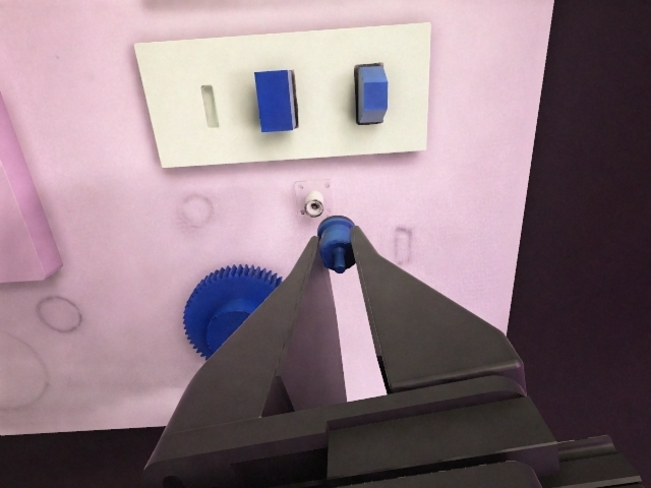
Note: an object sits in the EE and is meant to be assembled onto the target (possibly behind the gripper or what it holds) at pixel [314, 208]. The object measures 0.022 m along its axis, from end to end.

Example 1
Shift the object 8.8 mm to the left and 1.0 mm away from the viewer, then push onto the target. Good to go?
Not yet. Swing the object's tail end 13° toward the viewer, pivoting on its leading end. Then make that move, and guide it straight on.
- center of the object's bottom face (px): (336, 231)
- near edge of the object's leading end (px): (336, 214)
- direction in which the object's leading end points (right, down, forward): [-0.02, -0.58, 0.81]
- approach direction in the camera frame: [-0.01, -0.39, 0.92]
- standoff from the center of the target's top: 31.1 mm
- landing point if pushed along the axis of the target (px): (334, 205)
